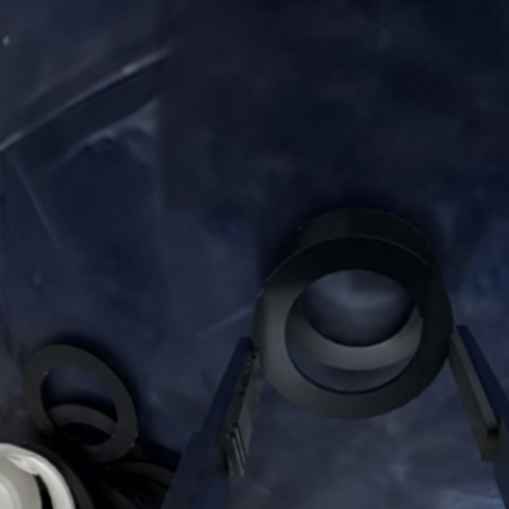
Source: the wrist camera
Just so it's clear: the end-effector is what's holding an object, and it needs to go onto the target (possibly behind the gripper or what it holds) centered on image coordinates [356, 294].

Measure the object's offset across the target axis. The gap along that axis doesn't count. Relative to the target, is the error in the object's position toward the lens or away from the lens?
Away from the lens
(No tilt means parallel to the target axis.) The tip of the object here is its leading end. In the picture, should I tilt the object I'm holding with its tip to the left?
No
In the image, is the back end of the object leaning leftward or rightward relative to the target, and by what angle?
Rightward, 5°
